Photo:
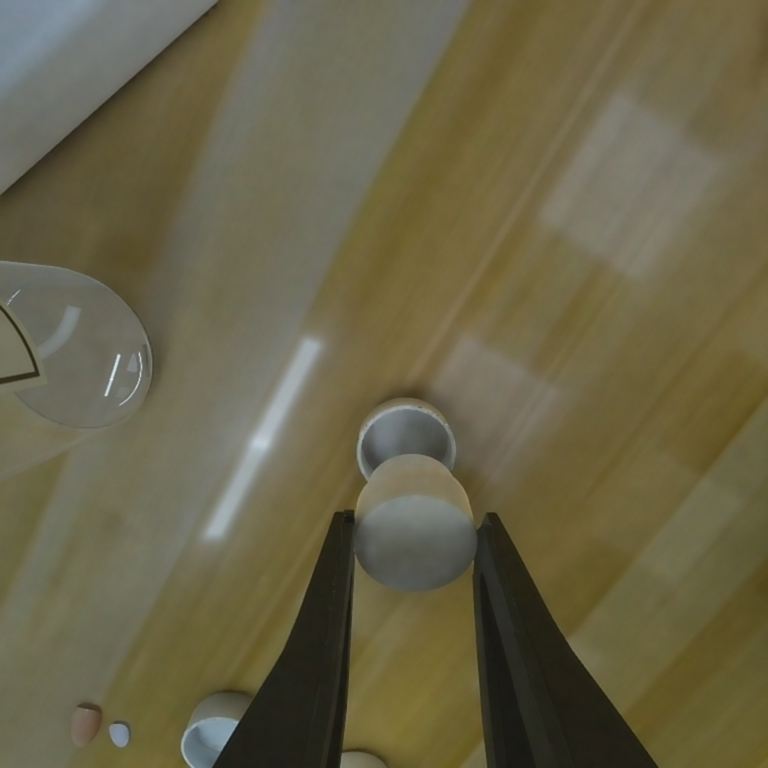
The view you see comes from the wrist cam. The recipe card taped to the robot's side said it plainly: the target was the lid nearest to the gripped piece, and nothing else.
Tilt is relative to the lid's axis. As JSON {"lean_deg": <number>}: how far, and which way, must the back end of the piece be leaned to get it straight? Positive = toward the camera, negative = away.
{"lean_deg": 8}
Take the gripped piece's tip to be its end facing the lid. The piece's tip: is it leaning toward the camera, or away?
toward
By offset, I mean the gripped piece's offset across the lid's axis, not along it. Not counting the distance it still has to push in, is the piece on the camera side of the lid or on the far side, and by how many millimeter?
On the far side, 10.0 mm.
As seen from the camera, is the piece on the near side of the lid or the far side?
far
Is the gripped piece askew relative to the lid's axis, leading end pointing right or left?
Right
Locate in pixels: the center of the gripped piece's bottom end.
(411, 492)
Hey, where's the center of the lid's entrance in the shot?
(406, 453)
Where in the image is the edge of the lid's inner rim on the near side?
(399, 409)
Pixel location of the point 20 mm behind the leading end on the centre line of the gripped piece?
(414, 536)
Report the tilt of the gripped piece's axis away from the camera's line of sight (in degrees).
36°
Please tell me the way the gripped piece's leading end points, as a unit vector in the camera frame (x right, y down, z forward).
[0.01, -0.36, 0.93]
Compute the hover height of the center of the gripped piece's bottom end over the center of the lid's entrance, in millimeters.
8.7 mm
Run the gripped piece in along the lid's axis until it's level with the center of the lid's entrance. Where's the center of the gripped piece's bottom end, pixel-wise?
(409, 480)
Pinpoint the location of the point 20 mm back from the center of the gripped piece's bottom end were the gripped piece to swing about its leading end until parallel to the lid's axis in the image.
(416, 528)
